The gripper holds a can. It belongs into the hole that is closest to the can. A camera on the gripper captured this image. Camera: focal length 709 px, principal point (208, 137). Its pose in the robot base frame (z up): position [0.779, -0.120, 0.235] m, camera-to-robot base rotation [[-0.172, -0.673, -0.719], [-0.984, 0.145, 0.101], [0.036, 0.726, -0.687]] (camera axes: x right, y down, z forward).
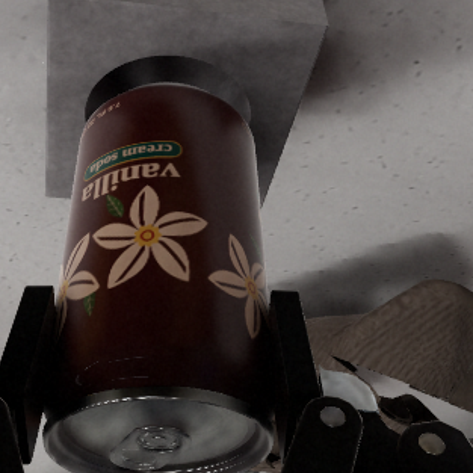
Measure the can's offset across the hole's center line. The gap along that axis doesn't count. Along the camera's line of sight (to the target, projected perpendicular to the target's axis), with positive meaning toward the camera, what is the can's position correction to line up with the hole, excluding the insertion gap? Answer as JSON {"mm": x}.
{"mm": -4}
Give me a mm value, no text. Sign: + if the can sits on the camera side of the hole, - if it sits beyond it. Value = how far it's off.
4
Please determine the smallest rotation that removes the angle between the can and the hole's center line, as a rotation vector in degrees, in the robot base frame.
[1, -1, 0]
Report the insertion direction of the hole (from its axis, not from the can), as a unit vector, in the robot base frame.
[0.00, 0.00, -1.00]
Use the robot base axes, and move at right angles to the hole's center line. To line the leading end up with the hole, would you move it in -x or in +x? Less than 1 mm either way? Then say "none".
-x
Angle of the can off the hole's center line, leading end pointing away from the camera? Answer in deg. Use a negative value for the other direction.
1.2
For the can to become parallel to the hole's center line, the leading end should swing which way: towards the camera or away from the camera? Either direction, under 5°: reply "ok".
ok
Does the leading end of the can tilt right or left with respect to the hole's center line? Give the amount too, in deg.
Right, 1.2°
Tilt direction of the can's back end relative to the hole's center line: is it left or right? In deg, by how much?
Left, 1.2°
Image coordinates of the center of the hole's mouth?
(168, 118)
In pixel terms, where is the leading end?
(168, 133)
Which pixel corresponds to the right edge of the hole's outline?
(250, 119)
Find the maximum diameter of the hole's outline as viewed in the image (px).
166 px
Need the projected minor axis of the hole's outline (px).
116 px
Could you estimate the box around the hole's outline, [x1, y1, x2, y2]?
[85, 55, 250, 172]
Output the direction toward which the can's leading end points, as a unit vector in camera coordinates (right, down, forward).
[-0.02, -0.71, 0.70]
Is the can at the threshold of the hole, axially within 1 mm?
No
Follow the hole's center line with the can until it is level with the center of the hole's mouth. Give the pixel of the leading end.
(168, 109)
